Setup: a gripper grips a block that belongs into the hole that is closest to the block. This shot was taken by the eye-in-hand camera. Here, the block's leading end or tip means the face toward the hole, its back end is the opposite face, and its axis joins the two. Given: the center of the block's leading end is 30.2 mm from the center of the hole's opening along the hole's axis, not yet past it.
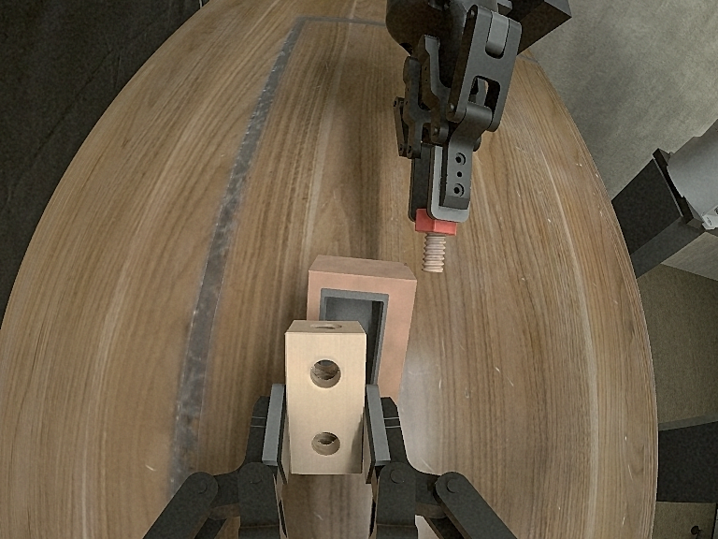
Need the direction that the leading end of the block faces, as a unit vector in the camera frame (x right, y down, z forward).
[-0.10, 0.00, 1.00]
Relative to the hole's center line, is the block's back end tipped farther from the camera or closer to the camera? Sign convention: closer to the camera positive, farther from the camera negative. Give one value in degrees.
14
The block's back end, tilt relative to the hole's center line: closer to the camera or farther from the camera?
closer
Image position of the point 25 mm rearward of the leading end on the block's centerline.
[325, 406]
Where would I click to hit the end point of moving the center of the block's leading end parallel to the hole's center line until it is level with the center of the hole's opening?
[330, 354]
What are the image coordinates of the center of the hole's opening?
[349, 352]
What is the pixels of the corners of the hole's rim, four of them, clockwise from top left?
[324, 296], [384, 301], [371, 400], [318, 396]
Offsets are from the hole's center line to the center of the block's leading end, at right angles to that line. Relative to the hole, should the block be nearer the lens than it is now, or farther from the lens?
Nearer
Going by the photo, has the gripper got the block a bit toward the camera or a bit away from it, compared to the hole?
A bit away from the camera, 2.6 mm.
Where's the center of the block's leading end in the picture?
[325, 385]
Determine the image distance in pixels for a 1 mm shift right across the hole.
1.8
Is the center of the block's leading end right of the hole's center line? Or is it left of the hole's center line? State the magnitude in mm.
left, 10.0 mm
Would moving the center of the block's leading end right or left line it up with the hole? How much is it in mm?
right, 10.0 mm
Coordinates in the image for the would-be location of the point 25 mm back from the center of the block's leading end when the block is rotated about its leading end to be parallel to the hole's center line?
[320, 418]
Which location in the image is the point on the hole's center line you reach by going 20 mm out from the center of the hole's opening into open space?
[348, 371]
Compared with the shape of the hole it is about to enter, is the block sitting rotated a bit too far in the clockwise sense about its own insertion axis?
No
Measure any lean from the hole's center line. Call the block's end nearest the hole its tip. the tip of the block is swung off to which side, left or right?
left
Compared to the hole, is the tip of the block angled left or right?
Left.
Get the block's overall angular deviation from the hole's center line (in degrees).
15°
